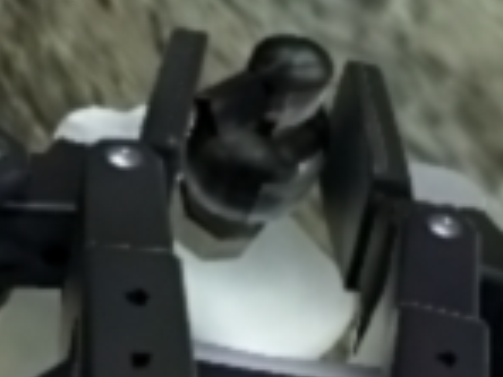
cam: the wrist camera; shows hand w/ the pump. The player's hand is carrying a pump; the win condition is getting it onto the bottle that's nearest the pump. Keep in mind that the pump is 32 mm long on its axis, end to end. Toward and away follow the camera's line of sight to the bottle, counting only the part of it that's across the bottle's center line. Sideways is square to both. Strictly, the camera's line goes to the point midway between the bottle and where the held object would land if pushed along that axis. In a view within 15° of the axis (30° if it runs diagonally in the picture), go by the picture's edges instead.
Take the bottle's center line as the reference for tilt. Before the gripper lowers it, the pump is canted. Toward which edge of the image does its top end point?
Left
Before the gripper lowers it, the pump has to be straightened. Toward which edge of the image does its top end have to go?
Right
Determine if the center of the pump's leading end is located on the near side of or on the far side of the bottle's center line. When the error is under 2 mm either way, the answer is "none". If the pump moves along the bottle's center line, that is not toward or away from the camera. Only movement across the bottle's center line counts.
none
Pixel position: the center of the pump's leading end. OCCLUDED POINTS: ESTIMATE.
[247, 171]
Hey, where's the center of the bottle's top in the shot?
[225, 197]
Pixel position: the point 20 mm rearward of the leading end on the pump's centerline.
[275, 102]
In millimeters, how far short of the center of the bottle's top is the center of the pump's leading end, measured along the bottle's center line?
11 mm
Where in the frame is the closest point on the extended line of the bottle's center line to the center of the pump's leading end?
[245, 169]
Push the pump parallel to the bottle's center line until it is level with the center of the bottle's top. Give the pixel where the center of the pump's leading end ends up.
[227, 199]
